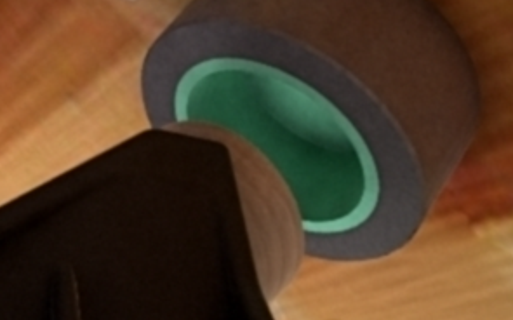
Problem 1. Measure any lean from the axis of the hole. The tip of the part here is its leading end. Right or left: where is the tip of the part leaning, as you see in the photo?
right
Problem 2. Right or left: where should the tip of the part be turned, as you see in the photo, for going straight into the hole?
left
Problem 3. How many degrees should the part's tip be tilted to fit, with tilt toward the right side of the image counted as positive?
-10°
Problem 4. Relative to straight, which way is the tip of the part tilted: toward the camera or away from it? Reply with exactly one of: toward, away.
away
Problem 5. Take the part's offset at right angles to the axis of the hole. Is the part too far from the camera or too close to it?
Too close to the camera, by 3.4 mm.
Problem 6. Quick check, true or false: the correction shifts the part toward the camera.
False
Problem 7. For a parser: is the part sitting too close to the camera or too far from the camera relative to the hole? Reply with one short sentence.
It is too close to the camera.
